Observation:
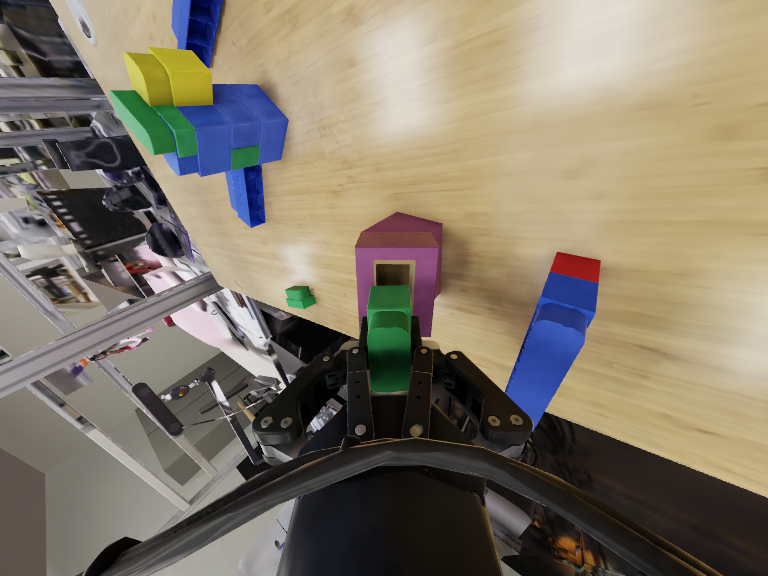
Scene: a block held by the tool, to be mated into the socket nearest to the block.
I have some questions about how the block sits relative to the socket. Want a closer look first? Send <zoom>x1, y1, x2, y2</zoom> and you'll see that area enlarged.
<zoom>270, 230, 460, 420</zoom>
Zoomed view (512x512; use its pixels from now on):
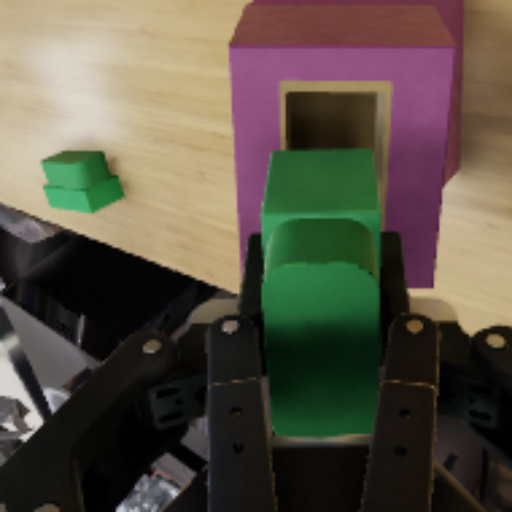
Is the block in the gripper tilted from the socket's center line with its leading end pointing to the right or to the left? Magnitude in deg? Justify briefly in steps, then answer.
Leading end at (323, 236)
50 mm back along its center line: (322, 340)
If it were straight, that would be at (323, 340)
The difference has a component of 0.6 px to the left
At about 3.83 px/mm, that's 0.6 / 3.83 = 0.2 mm
Its back end leans asin(0.2 / 50) = 0° that way
Answer: 0°
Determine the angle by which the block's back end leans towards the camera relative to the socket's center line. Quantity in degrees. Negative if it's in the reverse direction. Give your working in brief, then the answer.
If it were straight, the block would be seen about 33° from end-on
It's seen about 33° from end-on
Its back end leans 33 - 33 = 0°
Answer: 0
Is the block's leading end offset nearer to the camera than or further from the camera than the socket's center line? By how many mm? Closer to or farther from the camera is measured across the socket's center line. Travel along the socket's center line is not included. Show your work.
Leading end at (323, 236), socket at (333, 180)
Gap along the axis ≈ 16.0 mm
Pushed straight in, it lands at (324, 211)
Its miss has a component of 30.8 px further from the camera
Scale that way ≈ 2.54 px/mm
Offset = 30.8 / 2.54 = 12.1 mm
Answer: further, 12.1 mm
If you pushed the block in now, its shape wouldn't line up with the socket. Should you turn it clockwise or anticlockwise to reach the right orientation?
Turn it clockwise.
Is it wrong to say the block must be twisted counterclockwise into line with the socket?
Yes
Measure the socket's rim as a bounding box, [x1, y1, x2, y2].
[285, 91, 386, 259]
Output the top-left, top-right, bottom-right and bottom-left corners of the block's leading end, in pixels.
(271, 150), (373, 148), (370, 313), (280, 313)
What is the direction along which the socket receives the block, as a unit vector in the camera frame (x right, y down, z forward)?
[0.02, -0.44, 0.90]
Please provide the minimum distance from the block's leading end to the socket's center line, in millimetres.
12.6 mm
